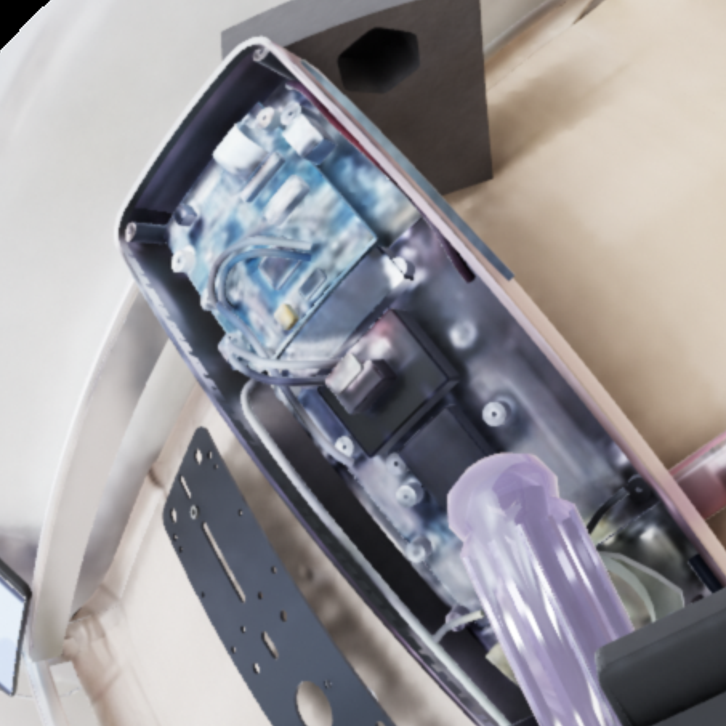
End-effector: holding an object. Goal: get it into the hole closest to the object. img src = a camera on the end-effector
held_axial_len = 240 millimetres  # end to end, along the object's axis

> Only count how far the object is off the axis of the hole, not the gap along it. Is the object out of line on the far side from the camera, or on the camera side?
On the camera side, 9.5 mm.
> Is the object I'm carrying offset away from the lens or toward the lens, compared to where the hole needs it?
It's offset toward the lens.
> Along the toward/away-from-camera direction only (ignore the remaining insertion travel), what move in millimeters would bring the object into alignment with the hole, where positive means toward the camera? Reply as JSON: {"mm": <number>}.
{"mm": -9.5}
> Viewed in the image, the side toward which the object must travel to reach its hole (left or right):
Right
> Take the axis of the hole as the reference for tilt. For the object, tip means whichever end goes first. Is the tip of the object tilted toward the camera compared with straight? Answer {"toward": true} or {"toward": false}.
{"toward": false}
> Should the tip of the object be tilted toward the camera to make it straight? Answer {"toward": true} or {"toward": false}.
{"toward": true}
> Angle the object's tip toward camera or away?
toward
